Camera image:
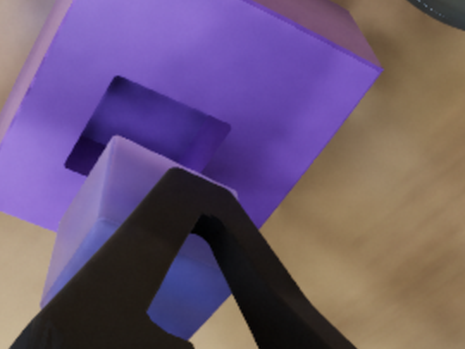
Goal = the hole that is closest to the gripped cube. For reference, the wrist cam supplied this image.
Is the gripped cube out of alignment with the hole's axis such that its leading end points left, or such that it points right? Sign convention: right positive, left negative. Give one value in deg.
+4.4

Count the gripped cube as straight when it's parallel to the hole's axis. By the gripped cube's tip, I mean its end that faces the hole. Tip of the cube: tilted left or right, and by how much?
Right by 4.4°

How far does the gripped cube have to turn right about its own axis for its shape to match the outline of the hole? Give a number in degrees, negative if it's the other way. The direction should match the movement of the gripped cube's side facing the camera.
-0.4
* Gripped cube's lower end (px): (146,206)
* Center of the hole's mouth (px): (146,147)
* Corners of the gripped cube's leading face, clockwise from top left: (114,131), (239,190), (174,271), (58,221)
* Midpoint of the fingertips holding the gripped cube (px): (162,231)
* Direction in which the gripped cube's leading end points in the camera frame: [0.11, -0.54, 0.84]
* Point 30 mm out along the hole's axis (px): (149,230)
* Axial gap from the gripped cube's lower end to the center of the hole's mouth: 22.1 mm
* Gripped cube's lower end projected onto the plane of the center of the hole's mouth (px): (145,147)
